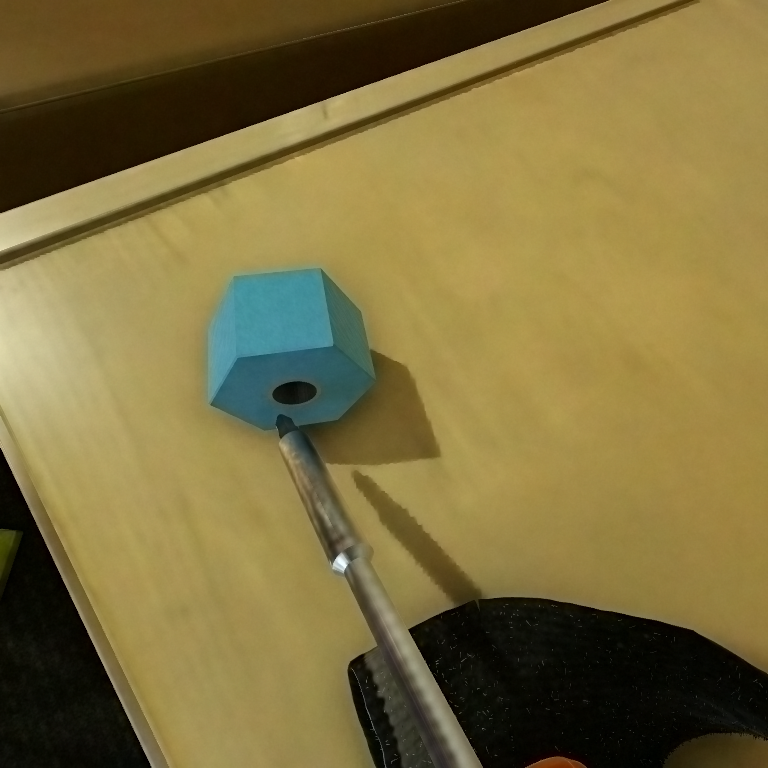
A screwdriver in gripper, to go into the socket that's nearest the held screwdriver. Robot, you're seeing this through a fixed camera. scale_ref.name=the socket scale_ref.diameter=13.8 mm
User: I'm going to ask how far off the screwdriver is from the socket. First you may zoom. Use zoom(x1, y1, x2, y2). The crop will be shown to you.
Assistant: zoom(180, 360, 360, 540)
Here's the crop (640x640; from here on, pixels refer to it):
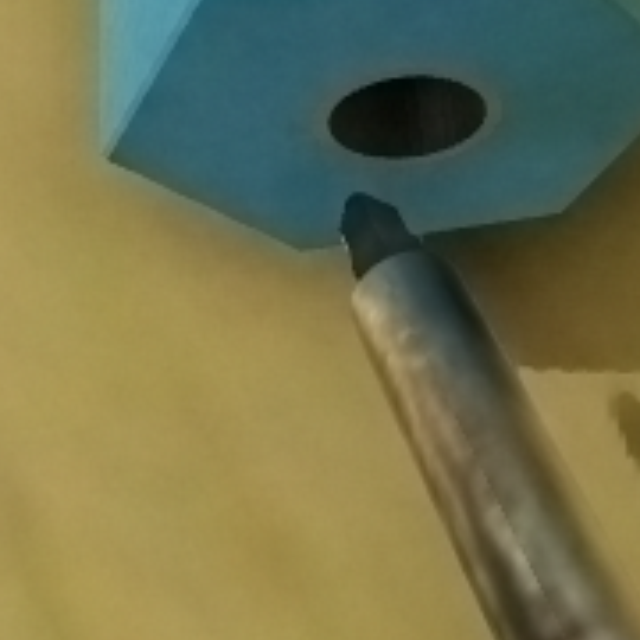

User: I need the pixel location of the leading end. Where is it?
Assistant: (356, 201)

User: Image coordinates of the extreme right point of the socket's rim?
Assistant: (486, 110)

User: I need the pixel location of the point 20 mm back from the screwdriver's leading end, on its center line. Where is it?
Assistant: (422, 331)

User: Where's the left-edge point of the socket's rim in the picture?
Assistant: (328, 126)

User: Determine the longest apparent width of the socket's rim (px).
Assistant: 159

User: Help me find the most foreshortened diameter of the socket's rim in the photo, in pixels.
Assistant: 81

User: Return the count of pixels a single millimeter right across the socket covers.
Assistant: 11.5

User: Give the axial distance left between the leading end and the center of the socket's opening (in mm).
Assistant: 5.8

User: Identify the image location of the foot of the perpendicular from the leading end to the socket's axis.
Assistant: (414, 175)

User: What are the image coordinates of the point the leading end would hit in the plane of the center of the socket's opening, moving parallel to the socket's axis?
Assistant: (351, 145)

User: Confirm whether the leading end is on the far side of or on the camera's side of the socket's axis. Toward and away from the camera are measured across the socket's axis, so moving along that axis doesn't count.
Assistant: Far side

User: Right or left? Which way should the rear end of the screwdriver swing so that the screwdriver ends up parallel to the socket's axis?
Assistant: Left

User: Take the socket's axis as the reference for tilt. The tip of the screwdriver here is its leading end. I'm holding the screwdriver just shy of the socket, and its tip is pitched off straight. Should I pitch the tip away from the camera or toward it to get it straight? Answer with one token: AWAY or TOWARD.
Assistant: TOWARD
